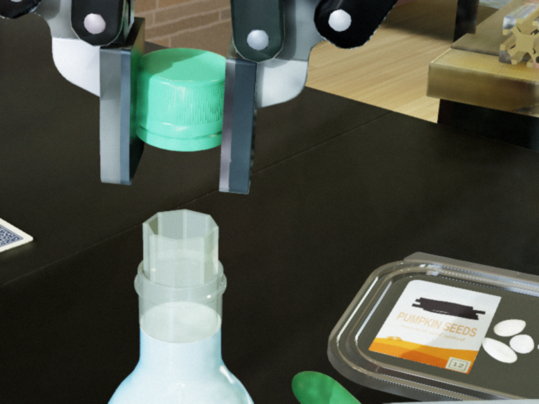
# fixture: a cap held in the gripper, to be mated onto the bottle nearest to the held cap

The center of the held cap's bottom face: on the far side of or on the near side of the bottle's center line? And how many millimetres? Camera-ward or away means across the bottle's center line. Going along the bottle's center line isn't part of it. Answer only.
near side, 4 mm

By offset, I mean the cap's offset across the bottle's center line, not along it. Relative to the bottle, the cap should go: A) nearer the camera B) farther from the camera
B

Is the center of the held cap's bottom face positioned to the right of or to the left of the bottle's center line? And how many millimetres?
right, 1 mm

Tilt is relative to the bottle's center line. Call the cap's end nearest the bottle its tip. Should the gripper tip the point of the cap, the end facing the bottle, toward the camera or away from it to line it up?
Toward the camera

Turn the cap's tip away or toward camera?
toward

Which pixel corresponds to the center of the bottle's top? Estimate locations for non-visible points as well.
x=180, y=225

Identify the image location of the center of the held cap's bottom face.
x=183, y=130

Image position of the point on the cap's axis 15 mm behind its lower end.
x=184, y=76

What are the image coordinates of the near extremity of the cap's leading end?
x=183, y=151

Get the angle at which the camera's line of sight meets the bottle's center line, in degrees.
64 degrees

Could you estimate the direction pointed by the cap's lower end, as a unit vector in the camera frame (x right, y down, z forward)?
[-0.07, 0.87, 0.48]

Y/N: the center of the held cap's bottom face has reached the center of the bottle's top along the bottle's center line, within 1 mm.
no

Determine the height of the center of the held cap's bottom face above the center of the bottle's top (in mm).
29 mm

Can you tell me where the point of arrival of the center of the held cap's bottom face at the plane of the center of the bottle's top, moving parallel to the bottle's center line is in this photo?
x=183, y=231

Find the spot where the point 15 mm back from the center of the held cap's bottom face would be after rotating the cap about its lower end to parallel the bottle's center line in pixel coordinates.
x=183, y=75

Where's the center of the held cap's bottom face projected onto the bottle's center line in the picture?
x=180, y=124
